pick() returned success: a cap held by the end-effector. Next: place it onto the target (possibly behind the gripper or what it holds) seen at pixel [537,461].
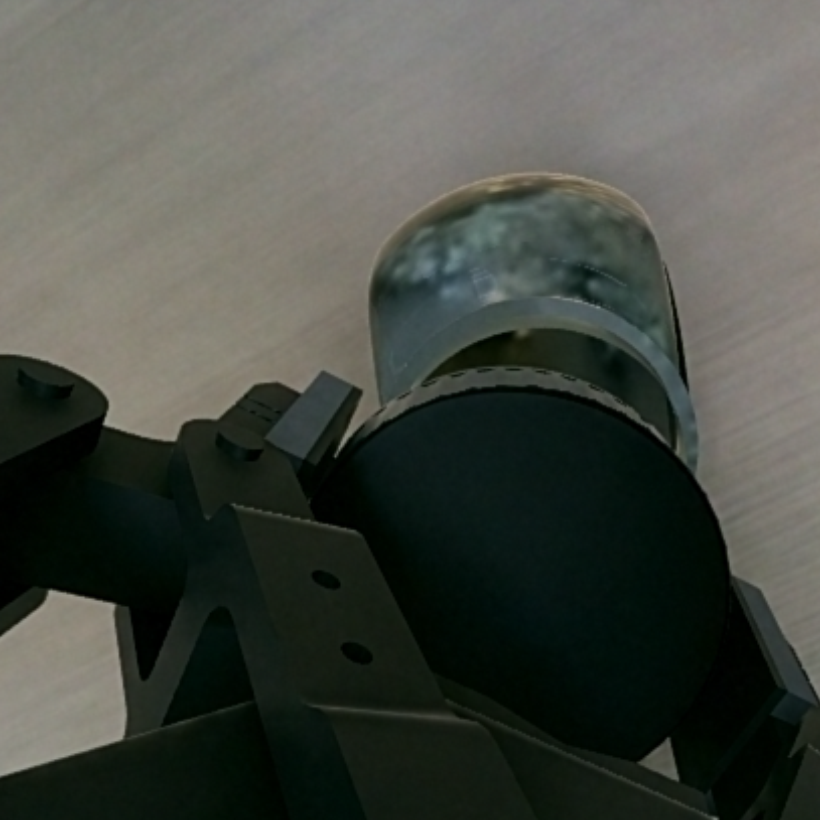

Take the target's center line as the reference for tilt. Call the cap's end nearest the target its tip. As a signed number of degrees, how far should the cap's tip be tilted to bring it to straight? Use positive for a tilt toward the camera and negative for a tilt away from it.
+9.0°
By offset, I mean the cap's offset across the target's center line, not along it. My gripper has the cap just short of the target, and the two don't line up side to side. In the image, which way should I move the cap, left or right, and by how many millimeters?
Right, 6.6 mm
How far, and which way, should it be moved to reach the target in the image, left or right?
6.6 mm right
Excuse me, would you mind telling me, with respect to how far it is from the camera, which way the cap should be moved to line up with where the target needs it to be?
Nearer the camera
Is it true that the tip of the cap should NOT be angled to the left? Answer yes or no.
yes
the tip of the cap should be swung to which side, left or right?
right
